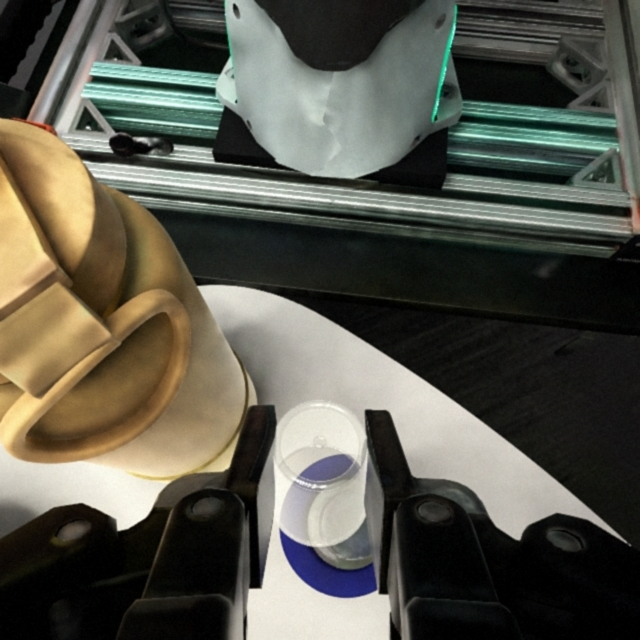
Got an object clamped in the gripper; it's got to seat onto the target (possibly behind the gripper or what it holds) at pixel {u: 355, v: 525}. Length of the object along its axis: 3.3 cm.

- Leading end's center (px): (319,492)
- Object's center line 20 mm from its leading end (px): (319,464)
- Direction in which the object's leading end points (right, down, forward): [-0.01, 0.62, 0.79]

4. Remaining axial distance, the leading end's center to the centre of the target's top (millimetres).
Unclear when looking along the axis: probably 0 to 10 mm. A look from the side would settle it.
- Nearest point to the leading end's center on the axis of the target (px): (356,525)
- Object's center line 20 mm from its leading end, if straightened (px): (318,488)
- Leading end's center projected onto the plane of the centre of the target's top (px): (319,493)

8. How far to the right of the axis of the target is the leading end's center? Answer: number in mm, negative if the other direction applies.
-10

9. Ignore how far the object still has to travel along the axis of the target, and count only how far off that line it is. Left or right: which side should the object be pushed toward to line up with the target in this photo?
right

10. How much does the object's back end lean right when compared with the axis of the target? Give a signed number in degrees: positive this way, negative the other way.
0

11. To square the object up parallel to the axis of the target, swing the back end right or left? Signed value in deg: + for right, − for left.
0

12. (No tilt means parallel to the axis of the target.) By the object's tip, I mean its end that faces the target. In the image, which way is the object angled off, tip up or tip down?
Tip down

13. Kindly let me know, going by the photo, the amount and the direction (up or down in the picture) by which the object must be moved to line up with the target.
Down, 8 mm

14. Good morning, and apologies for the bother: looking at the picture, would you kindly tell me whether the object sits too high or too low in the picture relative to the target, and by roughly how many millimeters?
Too high, by 8 mm
